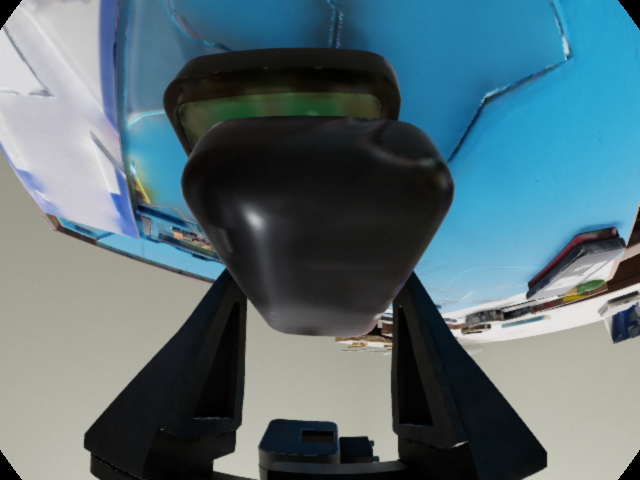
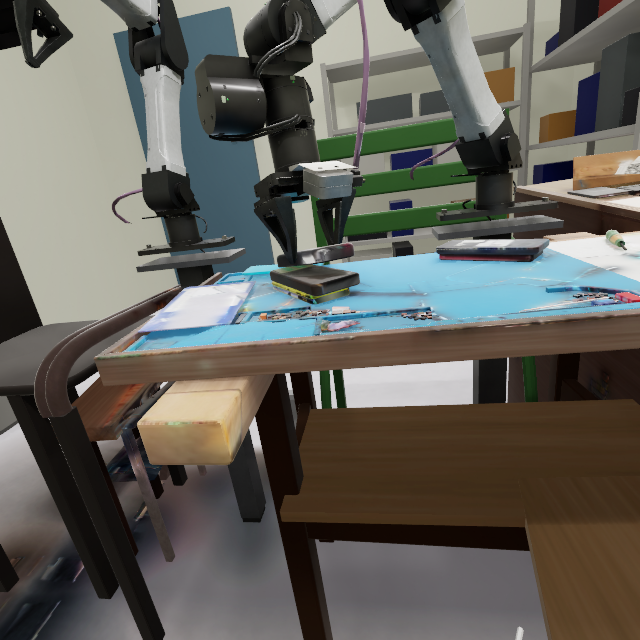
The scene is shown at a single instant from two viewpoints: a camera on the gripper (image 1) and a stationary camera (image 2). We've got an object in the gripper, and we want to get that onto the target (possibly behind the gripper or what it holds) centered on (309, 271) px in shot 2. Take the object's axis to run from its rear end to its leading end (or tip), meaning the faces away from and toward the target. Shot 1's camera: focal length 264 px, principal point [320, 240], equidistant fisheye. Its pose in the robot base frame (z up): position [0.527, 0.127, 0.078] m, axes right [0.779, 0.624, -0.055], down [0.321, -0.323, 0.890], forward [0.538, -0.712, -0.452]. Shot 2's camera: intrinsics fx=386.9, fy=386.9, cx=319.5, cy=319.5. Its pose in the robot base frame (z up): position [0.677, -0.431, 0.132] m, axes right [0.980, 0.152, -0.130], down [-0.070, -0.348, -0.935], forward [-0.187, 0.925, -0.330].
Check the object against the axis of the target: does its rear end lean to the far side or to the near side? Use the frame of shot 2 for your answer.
Far side

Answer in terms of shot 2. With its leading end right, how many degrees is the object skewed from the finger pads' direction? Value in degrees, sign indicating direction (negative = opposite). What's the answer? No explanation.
0

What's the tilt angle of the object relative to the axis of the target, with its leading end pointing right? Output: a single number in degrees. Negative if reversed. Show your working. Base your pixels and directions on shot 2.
Leading end at [313, 262]
10 mm back along its center line: [312, 254]
If it were straight, that would be at [312, 254]
The difference has a component of 0.4 px left
At about 0.78 px/mm, that's 0.4 / 0.78 = 0.5 mm
Its rear end leans asin(0.5 / 10) = 3° that way, so its leading end points right
So: 3

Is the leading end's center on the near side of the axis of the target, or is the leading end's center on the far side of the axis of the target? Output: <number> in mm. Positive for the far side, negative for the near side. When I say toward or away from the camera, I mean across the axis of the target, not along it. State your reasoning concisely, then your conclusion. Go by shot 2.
Shot 2: leading end at [313, 262], target at [309, 271]
Shot 1: leading end at [314, 258], target at [297, 232]
Let g be the gap along the axis, d the offset away from shot 2's camera, and s the offset to the right in shot 2
s ≈ 6.5 mm
In shot 2 it looks 11.2 mm out along the axis: 0.98 g + 0.21 d = 11.2
In shot 1 it looks 9.0 mm out along the axis: 0.88 g - 0.44 d + 0.16 s = 9.0
Solving: g = 10.7 mm, d = 3.3 mm
So: 3.3
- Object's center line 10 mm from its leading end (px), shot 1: [313, 281]
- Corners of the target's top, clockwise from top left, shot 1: [150, 98], [421, 87], [356, 284], [259, 279]
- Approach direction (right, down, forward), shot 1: [0.05, -0.89, 0.45]
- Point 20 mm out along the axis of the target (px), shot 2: [307, 256]
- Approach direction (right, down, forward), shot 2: [0.13, 0.94, 0.33]
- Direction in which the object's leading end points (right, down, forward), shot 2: [0.18, 0.96, 0.19]
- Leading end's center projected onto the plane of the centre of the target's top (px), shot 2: [314, 270]
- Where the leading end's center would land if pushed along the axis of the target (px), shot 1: [316, 233]
